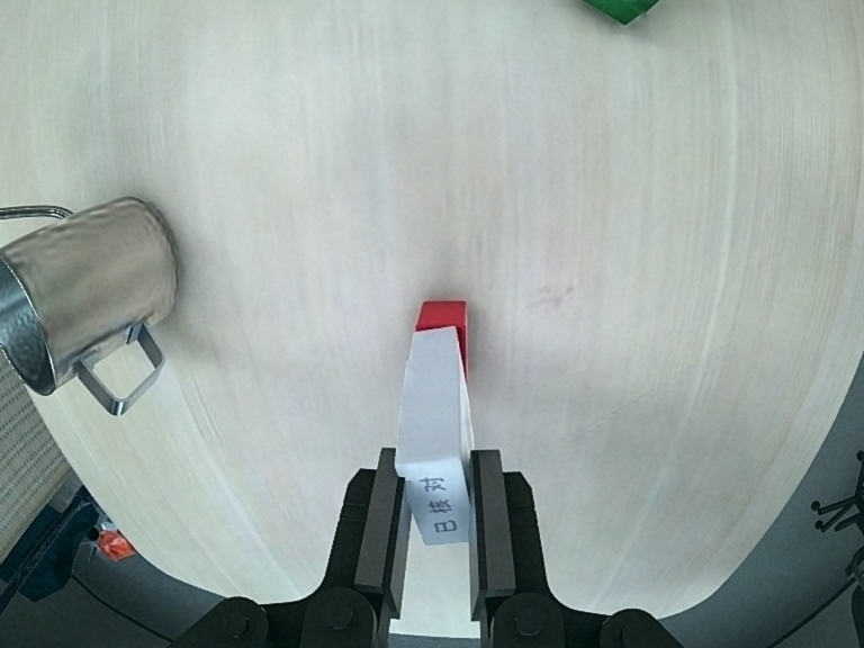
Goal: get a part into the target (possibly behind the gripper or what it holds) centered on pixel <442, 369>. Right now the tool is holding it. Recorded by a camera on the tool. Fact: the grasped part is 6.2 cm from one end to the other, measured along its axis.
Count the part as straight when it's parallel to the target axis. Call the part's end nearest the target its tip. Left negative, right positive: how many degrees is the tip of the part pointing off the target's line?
-4°
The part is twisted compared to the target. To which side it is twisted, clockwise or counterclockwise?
Counterclockwise
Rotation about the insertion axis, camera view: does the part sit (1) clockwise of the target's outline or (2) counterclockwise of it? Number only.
2
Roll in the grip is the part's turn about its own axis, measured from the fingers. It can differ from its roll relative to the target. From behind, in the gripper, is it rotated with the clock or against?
against
